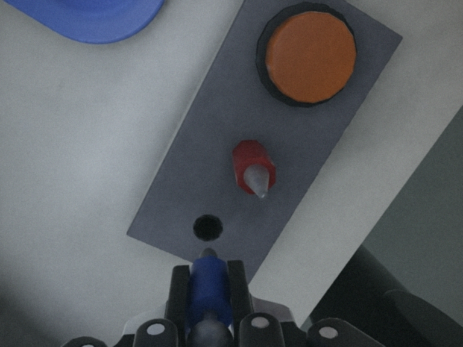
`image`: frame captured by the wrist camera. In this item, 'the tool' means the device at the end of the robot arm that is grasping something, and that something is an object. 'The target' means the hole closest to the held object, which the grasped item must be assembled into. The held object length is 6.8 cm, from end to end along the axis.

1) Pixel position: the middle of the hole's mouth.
(208, 228)
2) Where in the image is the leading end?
(208, 252)
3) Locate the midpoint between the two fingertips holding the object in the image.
(209, 283)
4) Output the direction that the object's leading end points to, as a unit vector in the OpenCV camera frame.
[-0.06, -0.30, 0.95]
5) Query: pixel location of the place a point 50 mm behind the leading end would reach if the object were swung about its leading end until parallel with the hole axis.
(210, 328)
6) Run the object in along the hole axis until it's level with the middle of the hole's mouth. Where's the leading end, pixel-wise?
(207, 228)
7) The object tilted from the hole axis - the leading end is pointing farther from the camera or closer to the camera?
Farther
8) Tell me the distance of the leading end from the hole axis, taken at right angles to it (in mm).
0.1 mm
